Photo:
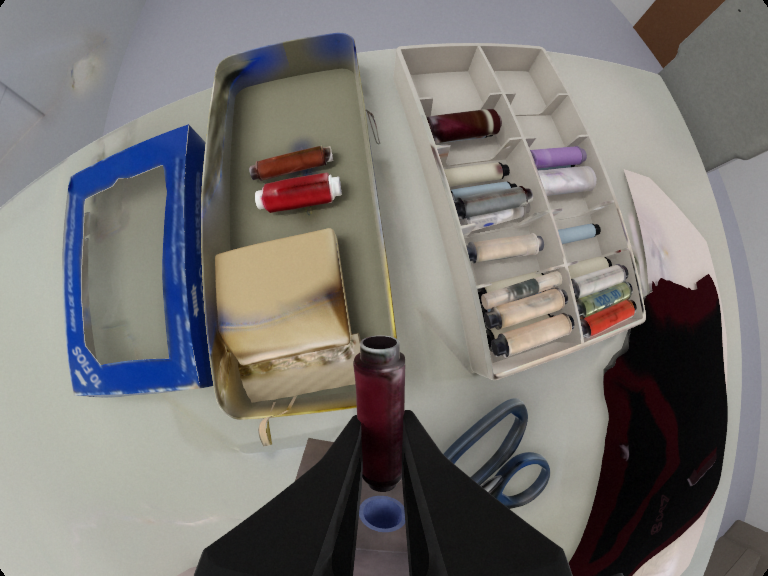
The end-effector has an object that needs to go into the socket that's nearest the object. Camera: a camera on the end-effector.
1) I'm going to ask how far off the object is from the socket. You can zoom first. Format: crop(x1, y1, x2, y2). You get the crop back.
crop(270, 300, 520, 550)
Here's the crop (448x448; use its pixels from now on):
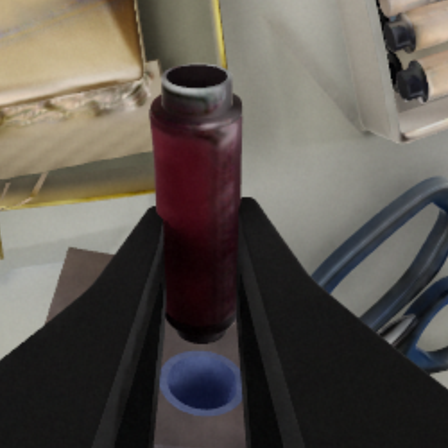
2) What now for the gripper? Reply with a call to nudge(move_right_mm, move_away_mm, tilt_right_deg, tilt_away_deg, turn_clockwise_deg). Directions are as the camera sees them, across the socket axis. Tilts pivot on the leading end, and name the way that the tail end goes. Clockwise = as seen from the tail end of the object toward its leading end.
nudge(3.3, 2.4, 9, 1, 0)
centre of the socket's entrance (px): (202, 382)
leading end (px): (201, 325)
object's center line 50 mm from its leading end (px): (197, 130)
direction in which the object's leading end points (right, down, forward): [0.01, 0.97, 0.23]
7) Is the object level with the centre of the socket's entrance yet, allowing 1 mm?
no
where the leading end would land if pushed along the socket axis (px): (187, 386)
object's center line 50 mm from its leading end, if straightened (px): (242, 134)
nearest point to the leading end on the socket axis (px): (218, 321)
